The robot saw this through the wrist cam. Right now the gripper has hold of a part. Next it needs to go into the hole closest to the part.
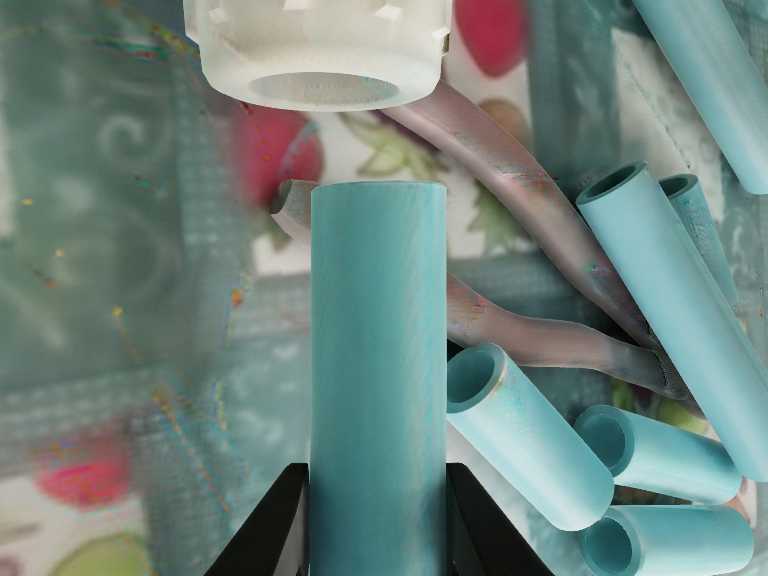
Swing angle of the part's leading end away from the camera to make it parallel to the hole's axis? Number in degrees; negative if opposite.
-3

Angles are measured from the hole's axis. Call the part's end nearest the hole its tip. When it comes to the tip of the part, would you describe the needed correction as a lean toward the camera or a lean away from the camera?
Toward

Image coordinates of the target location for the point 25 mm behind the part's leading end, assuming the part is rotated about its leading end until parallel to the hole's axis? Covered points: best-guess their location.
x=378, y=344

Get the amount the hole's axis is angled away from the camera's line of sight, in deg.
77

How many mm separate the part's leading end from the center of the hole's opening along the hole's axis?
14 mm

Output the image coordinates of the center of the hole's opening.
x=323, y=91

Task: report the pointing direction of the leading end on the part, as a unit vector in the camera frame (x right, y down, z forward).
[0.00, -1.00, 0.00]

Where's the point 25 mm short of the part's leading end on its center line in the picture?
x=378, y=345

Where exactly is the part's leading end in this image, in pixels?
x=378, y=184

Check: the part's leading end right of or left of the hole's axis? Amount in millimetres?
8 mm right

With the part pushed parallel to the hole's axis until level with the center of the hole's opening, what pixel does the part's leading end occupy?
x=378, y=93
